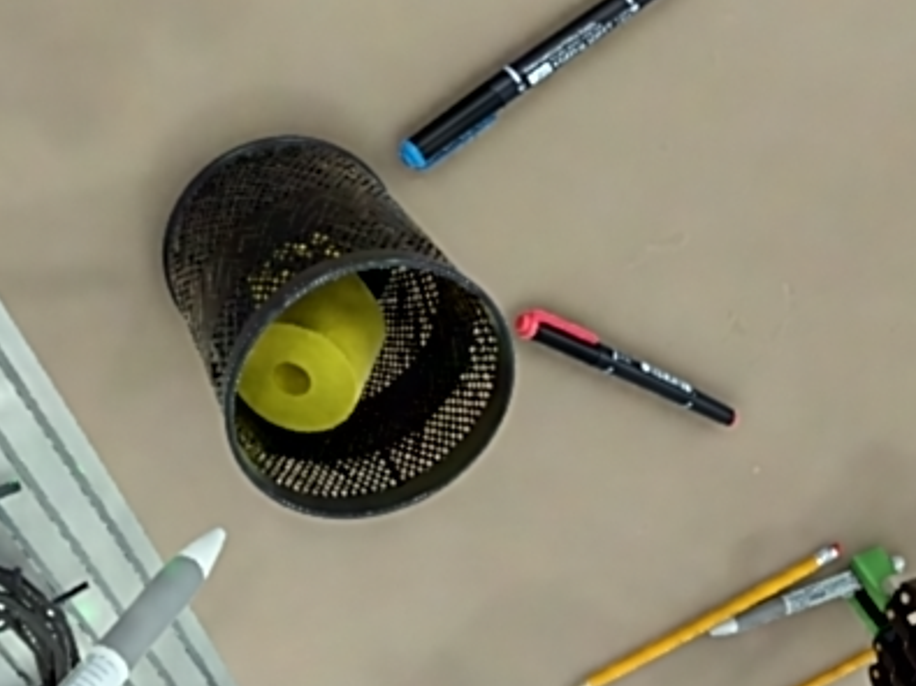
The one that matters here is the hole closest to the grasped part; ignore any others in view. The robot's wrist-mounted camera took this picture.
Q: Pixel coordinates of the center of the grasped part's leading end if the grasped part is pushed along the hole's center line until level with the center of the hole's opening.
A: (296, 391)

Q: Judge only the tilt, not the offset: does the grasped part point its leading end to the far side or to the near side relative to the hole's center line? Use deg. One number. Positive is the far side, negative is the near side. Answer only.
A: 0.4

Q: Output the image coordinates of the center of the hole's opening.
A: (291, 379)

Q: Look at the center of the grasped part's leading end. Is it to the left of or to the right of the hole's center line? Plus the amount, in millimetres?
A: 2.9 mm right

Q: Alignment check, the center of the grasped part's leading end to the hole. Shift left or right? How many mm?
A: 2.9 mm left

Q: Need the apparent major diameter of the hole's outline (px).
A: 42

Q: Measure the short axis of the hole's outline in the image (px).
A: 30

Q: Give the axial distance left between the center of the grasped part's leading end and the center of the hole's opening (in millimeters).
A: 61.2

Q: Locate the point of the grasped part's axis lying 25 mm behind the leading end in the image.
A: (168, 593)

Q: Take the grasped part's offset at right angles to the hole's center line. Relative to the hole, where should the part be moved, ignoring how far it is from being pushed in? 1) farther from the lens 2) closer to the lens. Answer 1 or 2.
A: 2

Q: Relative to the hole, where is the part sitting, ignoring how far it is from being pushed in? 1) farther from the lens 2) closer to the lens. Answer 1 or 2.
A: 1

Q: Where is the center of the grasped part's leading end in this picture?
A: (220, 532)
